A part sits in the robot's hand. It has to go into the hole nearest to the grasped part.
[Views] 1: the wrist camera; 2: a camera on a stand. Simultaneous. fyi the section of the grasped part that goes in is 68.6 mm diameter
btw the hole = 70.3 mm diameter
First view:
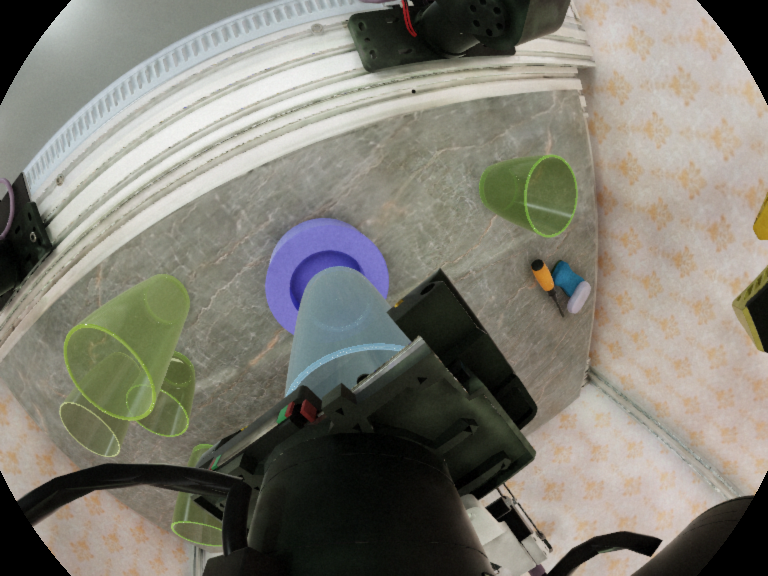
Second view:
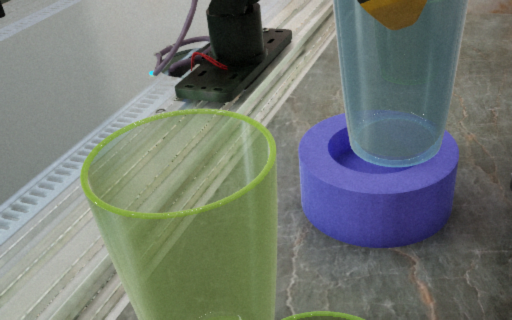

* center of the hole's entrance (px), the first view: [328, 288]
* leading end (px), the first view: [338, 299]
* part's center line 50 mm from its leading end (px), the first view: [344, 327]
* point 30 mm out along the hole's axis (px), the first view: [333, 302]
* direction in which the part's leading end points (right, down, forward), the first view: [-0.24, -0.37, 0.90]
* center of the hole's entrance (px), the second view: [376, 146]
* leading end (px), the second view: [394, 141]
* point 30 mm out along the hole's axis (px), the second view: [377, 109]
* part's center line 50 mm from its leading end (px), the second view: [396, 79]
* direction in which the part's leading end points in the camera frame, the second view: [0.12, 0.80, 0.58]
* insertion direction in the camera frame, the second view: [0.09, 0.83, 0.54]
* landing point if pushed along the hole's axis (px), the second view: [394, 145]
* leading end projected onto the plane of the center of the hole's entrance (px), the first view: [337, 298]
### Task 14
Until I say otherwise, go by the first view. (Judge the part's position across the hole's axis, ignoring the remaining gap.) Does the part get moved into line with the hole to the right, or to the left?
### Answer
left
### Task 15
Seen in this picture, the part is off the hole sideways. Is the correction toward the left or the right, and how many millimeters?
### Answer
Toward the left, 5 mm
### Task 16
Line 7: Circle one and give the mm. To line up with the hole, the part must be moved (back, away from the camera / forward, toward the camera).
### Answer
Forward, toward the camera, 12 mm
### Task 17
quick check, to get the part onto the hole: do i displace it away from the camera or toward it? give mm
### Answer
toward the camera, 12 mm
